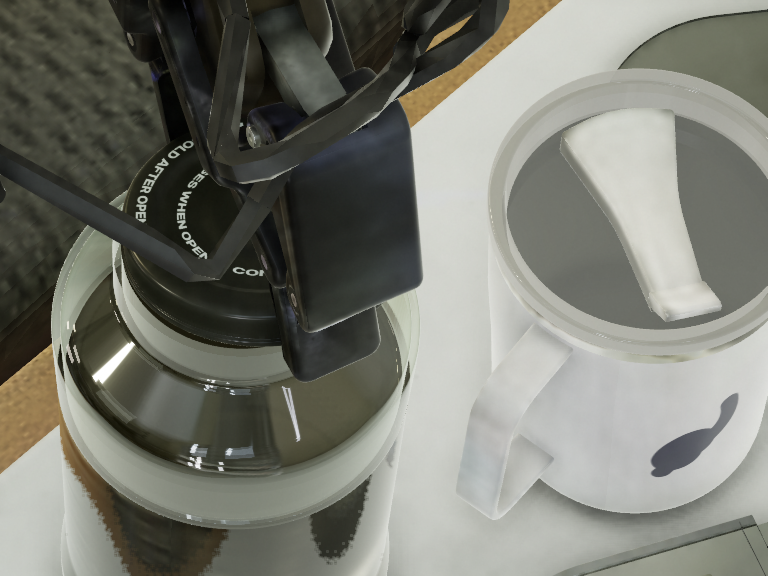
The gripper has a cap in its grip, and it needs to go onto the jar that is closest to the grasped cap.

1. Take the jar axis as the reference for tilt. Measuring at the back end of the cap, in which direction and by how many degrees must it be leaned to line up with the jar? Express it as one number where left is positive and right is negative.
-5°
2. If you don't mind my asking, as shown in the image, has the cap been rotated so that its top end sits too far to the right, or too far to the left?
Its top end sits 5° too far to the left.
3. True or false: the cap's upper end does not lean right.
true
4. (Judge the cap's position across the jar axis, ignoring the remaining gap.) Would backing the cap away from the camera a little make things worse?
No
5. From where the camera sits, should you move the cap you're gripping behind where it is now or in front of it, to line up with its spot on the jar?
Behind
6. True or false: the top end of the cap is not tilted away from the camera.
False
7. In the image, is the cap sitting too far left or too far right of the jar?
Right
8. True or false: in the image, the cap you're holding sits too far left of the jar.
False
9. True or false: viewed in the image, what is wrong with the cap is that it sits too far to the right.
True
